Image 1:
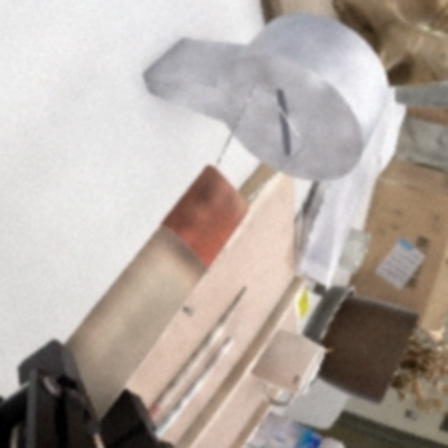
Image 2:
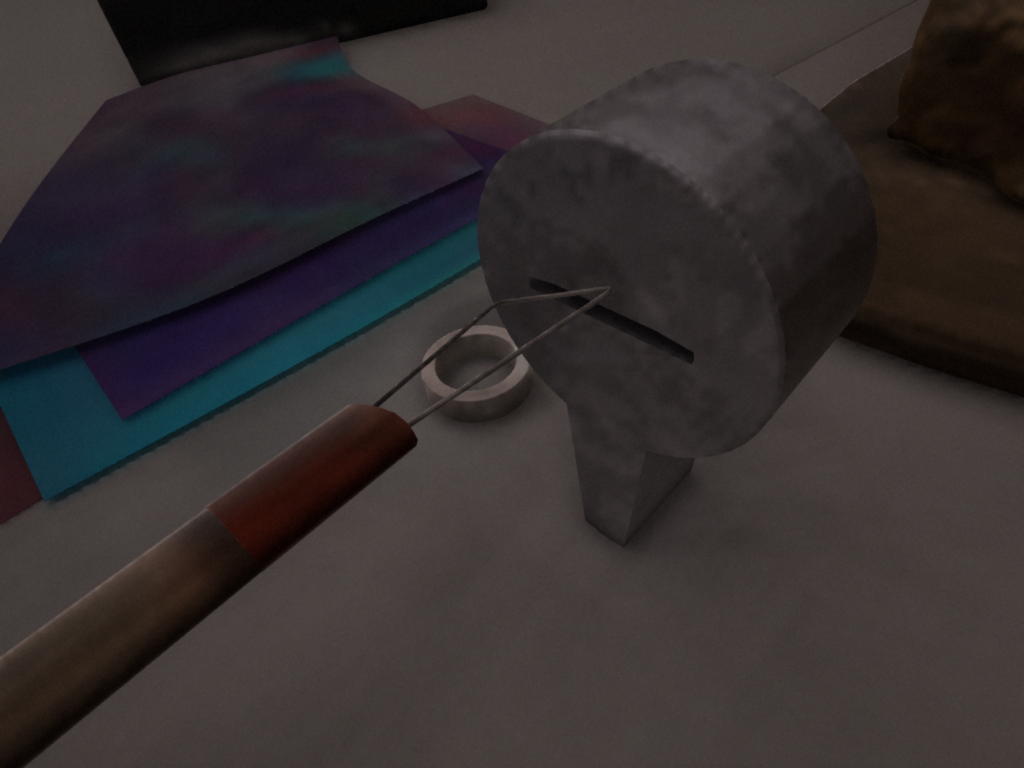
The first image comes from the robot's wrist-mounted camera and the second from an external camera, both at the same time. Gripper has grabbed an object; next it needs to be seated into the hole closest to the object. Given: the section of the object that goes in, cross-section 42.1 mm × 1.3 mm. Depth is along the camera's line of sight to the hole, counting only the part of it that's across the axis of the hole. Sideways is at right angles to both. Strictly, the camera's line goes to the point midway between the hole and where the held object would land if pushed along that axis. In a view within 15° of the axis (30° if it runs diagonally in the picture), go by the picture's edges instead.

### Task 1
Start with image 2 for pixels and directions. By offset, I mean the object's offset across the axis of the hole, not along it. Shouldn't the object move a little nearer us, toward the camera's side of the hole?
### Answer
Yes
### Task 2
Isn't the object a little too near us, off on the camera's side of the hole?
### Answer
No
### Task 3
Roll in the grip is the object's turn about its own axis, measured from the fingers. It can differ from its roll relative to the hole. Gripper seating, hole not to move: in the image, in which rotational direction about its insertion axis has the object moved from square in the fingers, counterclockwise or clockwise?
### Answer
Counterclockwise
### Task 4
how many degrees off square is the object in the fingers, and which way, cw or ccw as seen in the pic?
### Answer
7° ccw
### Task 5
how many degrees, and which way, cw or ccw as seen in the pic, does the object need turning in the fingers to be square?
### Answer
7° cw
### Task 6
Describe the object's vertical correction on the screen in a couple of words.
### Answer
Move it down
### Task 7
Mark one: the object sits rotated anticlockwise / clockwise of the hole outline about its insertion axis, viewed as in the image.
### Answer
anticlockwise
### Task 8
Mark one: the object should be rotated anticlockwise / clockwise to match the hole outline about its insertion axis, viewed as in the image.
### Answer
clockwise
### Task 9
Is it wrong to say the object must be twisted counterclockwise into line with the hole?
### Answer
Yes
